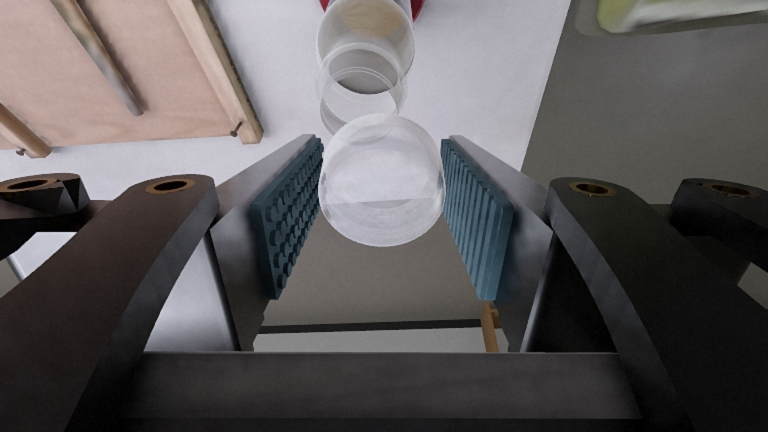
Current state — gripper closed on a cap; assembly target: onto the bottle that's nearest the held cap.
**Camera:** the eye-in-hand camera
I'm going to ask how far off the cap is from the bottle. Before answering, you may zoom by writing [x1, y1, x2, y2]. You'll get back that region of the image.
[200, 0, 460, 260]
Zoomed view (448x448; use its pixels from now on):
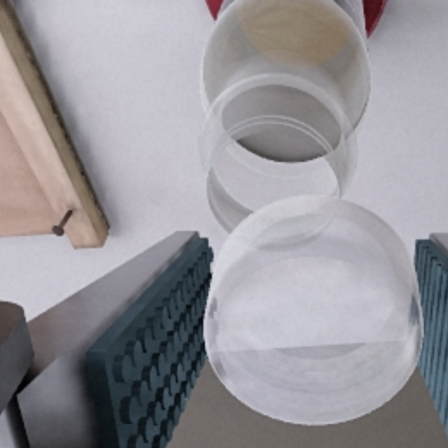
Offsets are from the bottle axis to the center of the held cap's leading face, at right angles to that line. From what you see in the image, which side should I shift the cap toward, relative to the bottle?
The left
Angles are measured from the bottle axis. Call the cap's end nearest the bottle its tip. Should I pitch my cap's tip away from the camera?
No.
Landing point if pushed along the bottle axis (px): (317, 204)
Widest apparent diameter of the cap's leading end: 203 px
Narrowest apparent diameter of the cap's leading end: 180 px
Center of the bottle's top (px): (274, 191)
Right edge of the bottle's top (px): (342, 197)
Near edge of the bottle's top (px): (277, 122)
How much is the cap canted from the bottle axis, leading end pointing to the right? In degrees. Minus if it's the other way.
1.1
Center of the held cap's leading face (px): (314, 293)
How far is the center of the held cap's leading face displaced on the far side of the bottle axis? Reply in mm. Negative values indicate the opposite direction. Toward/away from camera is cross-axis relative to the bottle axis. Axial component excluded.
2
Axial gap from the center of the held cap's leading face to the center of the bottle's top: 33 mm
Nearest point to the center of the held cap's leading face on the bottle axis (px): (263, 280)
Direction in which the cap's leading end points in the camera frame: [0.01, -0.59, 0.80]
